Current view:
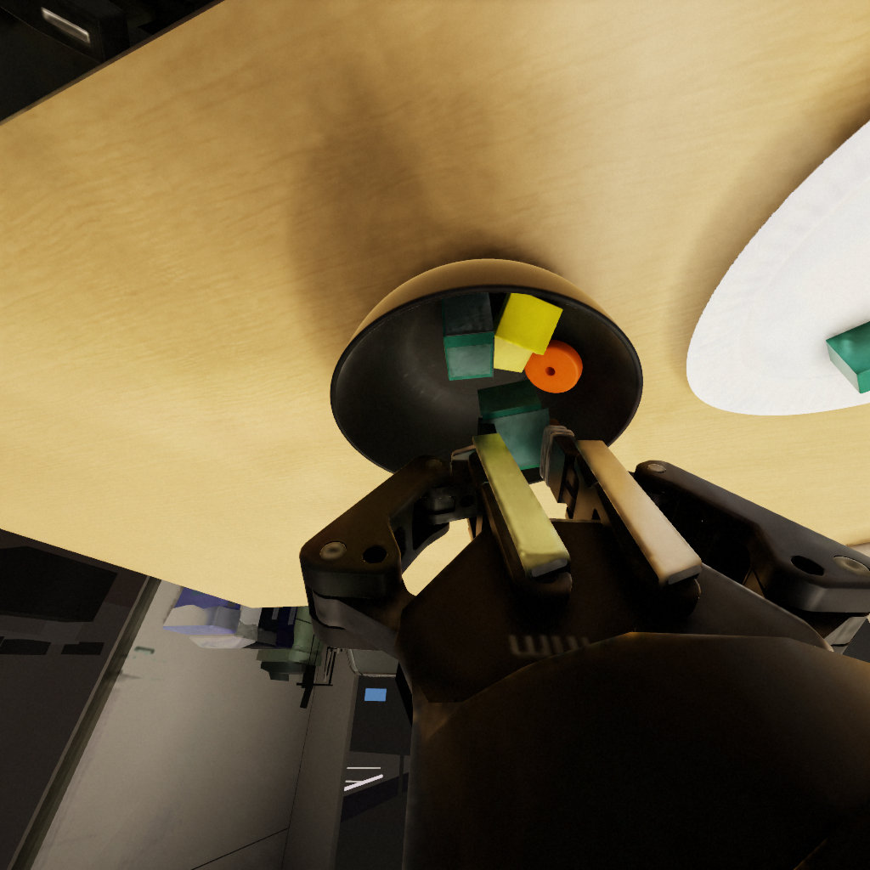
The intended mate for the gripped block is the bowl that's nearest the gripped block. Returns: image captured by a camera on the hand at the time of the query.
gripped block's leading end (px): (507, 414)
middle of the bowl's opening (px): (480, 421)
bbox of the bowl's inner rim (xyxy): [334, 292, 635, 488]
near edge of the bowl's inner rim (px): (463, 294)
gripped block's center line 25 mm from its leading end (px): (514, 438)
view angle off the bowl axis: 52 deg
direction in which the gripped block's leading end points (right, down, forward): [0.05, -0.49, 0.87]
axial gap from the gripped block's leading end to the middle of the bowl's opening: 11 mm
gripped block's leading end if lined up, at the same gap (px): (481, 436)
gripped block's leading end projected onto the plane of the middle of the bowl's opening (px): (506, 398)
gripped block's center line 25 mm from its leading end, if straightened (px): (512, 454)
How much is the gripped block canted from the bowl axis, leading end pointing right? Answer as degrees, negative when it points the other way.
-3
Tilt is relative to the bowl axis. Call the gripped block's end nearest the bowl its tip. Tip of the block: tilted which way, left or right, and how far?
3° to the left
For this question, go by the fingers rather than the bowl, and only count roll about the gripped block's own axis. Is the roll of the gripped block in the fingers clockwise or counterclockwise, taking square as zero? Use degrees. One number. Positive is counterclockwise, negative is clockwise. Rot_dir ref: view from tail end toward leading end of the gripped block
14
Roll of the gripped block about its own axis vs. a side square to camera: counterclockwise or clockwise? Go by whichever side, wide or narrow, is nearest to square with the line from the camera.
clockwise
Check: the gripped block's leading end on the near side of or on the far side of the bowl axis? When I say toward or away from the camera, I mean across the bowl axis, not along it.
near side
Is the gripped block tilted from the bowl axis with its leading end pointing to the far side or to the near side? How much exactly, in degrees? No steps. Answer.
far side, 24 deg
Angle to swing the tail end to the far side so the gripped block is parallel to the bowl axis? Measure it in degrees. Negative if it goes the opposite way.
24
